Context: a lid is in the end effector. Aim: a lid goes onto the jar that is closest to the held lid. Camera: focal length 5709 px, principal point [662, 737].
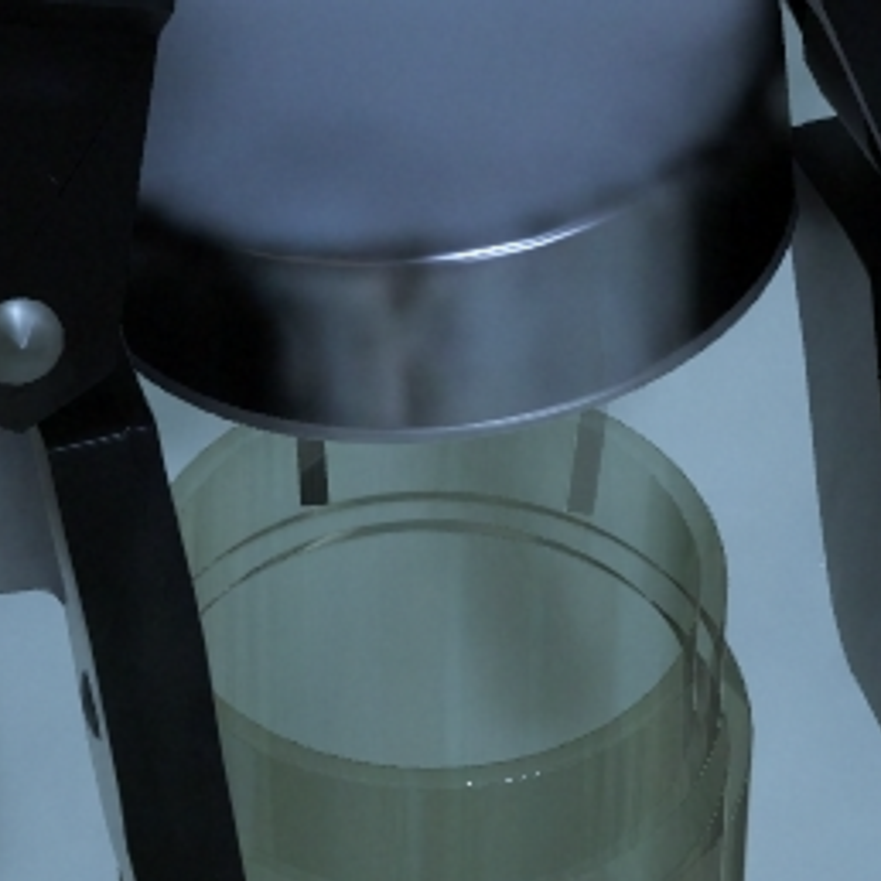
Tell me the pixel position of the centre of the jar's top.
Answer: [431, 570]
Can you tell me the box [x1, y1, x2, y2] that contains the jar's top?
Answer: [136, 370, 725, 783]
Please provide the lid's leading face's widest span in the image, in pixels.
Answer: 729 px
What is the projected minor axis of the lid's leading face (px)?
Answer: 430 px
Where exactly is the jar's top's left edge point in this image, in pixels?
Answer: [132, 570]
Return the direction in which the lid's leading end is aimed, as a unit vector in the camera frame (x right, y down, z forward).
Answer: [0.08, 0.75, 0.66]
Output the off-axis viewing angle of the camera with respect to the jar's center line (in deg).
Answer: 45.7 deg
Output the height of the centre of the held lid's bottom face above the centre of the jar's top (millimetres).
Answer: 30 mm
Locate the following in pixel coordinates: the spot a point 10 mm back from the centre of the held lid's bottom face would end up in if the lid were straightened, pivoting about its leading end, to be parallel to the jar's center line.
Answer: [436, 93]
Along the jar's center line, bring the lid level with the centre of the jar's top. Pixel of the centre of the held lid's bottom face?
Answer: [436, 575]
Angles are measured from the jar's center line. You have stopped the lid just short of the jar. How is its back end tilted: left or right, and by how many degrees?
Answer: Left, 6.1°
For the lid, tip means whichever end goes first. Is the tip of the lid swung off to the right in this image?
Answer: Yes.
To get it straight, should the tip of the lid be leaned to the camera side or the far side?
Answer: Lean it 4.5° to the far side.
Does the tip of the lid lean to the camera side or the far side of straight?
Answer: It leans to the camera side, by 4.5°.
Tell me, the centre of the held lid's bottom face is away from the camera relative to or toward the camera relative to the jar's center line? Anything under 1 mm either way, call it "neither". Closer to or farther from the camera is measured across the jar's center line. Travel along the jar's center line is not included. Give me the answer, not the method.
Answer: neither
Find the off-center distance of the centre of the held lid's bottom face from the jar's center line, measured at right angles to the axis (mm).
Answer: 1 mm
